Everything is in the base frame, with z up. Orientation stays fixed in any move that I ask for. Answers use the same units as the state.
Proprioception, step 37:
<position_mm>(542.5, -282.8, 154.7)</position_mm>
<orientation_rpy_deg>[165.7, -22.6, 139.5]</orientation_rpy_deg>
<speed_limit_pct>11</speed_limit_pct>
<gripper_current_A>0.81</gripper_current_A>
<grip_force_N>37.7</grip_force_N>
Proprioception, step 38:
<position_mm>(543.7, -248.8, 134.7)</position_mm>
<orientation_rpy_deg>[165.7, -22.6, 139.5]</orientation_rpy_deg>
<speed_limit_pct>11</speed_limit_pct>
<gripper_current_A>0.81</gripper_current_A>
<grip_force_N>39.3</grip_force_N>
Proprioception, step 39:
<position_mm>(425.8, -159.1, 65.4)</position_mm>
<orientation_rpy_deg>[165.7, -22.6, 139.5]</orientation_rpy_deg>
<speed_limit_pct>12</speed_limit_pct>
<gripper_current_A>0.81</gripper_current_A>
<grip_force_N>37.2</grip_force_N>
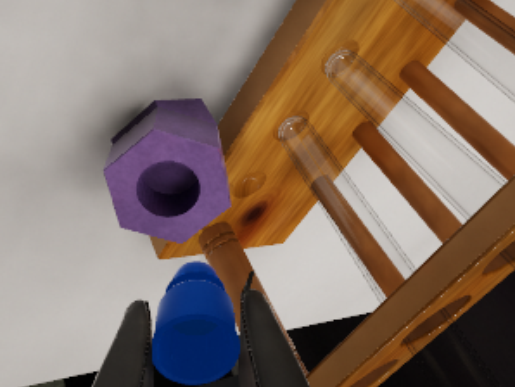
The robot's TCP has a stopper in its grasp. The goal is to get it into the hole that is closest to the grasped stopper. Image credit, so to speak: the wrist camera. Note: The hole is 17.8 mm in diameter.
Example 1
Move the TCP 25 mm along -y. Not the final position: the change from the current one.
(0.0, -25.0, 0.0)
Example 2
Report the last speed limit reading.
12%
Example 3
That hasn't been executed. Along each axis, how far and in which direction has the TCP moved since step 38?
(-117.9, 89.7, -69.3)
